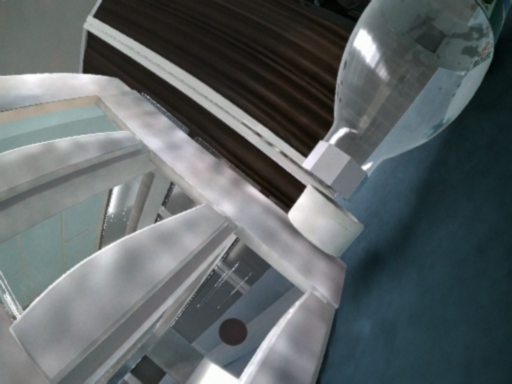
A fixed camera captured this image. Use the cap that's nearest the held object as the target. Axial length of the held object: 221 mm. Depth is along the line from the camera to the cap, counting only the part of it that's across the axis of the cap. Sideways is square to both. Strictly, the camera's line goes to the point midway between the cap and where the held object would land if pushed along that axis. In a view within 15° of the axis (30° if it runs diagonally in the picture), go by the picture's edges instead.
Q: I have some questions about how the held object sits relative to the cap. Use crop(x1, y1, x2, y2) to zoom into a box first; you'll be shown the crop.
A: crop(220, 30, 480, 290)
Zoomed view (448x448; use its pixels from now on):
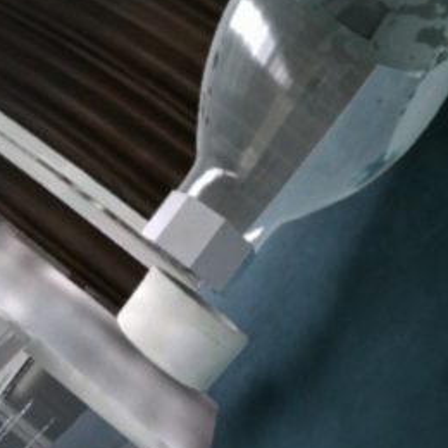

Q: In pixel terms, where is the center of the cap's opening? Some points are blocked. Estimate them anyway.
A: (202, 302)

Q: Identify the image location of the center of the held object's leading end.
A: (182, 266)

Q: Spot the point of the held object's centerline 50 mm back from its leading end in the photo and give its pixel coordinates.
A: (292, 116)

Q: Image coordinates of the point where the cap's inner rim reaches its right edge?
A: (243, 335)

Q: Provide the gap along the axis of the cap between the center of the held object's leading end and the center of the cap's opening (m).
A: 0.004 m

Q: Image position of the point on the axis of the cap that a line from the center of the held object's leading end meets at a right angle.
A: (212, 289)

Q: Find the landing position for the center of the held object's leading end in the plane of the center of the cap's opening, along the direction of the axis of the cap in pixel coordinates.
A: (172, 280)

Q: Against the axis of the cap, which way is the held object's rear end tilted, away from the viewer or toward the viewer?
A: Away

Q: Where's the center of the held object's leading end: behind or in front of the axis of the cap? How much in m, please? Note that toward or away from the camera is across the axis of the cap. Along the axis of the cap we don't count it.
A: Hard to tell from this view: probably between 0.010 m in front and 0.015 m behind. A closer look or another angle would help.

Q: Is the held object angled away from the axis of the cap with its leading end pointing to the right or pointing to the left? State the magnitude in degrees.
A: 0°

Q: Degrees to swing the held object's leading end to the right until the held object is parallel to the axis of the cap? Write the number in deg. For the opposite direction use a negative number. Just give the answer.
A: 0
